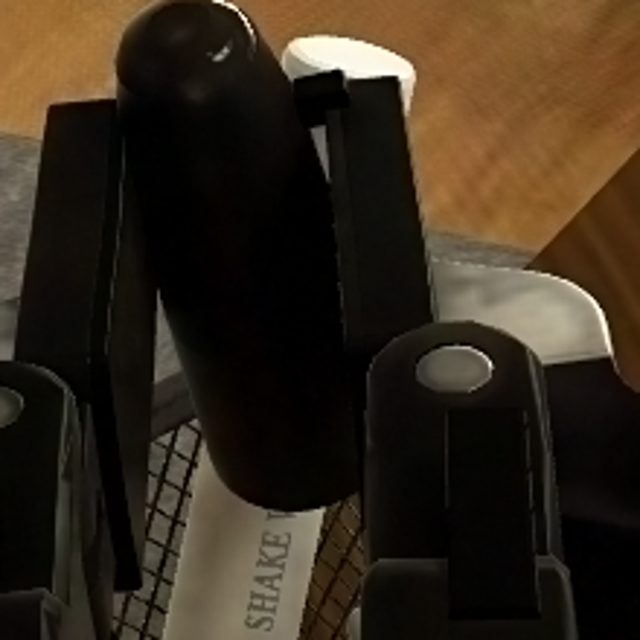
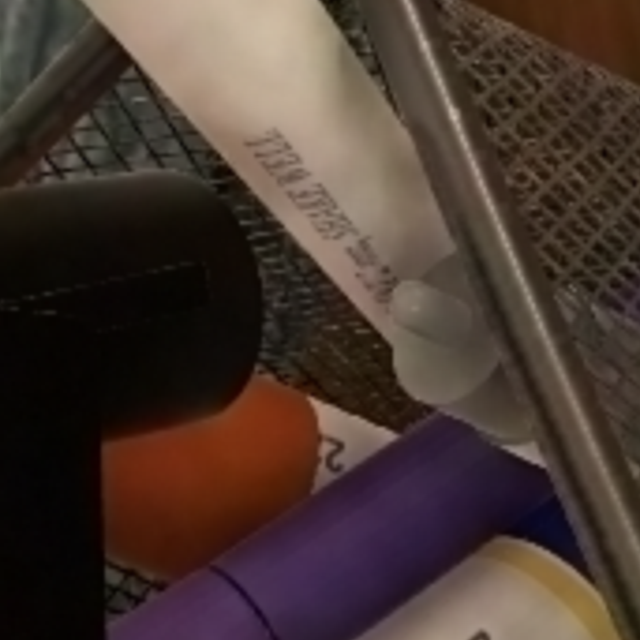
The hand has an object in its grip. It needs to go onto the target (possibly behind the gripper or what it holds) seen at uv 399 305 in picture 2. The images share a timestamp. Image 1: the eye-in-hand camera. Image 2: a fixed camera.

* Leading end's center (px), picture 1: [304, 431]
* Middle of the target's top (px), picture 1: [363, 613]
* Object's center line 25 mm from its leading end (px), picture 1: [250, 254]
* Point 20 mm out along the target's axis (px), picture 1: [315, 470]
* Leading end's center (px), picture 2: [172, 298]
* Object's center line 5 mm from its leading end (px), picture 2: [121, 307]
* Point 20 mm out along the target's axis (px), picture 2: [220, 301]
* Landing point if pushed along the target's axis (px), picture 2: [401, 303]
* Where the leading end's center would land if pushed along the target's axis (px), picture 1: [365, 612]
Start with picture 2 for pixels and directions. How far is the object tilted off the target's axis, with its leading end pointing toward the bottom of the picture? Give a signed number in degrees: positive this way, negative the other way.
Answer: -8
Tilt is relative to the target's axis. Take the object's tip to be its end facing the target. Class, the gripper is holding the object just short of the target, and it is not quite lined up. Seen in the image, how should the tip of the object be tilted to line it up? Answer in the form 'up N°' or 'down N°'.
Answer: down 8°
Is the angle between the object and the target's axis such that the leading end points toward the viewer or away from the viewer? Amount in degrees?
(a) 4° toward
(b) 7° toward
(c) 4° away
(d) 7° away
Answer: c
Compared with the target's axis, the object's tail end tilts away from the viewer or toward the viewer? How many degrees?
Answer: 4° toward
